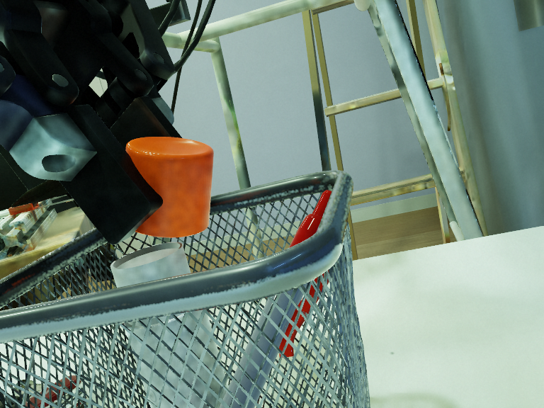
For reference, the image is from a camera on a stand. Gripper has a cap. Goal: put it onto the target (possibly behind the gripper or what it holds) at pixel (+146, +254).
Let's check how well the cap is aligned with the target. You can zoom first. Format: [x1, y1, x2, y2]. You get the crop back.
[90, 90, 320, 320]
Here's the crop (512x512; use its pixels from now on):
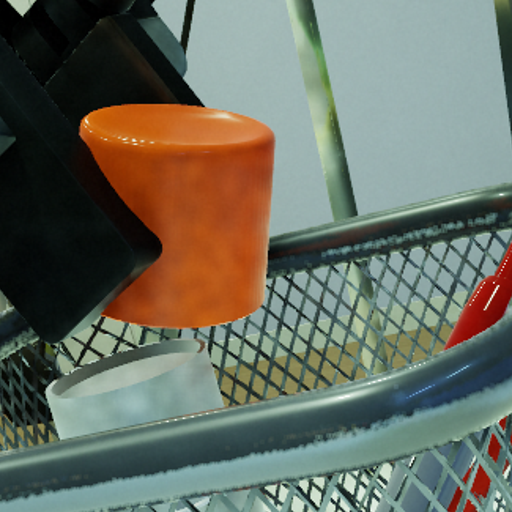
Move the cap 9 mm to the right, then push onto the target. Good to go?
Not yet. That move goes the wrong way. Tilt the cap's upper end 18° to the left and 13° away from the viewer, pivoting on its lower end. Shift the cap 9 mm to the left. Then guide it straight on.
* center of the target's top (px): (126, 366)
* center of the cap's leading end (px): (171, 292)
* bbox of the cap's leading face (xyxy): [74, 261, 264, 329]
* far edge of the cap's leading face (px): (165, 261)
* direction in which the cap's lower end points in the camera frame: [-0.11, 0.94, 0.32]
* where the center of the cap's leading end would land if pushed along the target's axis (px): (187, 346)
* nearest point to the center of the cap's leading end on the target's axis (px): (109, 311)
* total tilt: 22°
